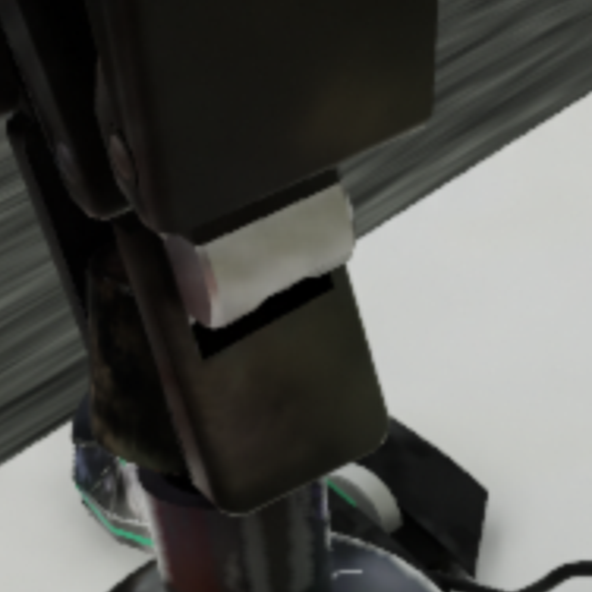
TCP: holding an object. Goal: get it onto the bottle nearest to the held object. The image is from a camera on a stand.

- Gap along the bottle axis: 5.5 mm
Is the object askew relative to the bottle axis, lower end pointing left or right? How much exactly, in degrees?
Left, 8.3 degrees
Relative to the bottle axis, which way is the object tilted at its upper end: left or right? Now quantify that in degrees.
Right, 8.3 degrees
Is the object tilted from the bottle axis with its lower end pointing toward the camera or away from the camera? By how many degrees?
Toward, 3.4 degrees
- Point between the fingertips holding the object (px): (237, 421)
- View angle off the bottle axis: 61.1 degrees
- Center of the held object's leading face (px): (206, 427)
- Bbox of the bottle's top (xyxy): [136, 414, 323, 508]
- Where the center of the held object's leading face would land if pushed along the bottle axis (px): (213, 468)
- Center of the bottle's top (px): (230, 459)
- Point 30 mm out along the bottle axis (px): (195, 223)
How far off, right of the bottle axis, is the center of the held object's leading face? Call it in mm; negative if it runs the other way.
-2.1
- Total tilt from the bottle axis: 9.0 degrees
